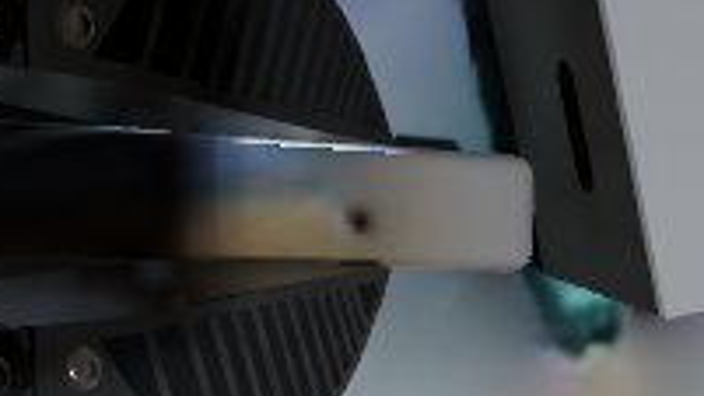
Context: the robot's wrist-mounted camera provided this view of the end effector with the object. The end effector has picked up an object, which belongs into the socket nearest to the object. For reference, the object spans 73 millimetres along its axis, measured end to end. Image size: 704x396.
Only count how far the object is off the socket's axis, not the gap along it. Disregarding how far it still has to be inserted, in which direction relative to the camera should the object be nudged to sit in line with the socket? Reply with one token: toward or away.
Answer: toward

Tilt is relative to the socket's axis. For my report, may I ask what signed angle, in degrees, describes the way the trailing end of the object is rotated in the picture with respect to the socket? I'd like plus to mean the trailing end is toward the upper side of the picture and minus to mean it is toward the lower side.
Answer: +13°

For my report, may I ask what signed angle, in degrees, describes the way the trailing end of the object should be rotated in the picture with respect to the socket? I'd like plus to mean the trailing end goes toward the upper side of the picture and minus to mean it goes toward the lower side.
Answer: -13°

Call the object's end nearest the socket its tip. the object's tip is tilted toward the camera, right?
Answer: no

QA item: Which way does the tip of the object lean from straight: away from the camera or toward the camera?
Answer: The tip leans 6° away from the camera.

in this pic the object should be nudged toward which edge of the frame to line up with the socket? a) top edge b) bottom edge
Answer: a

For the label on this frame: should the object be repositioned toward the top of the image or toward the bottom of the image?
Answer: Top
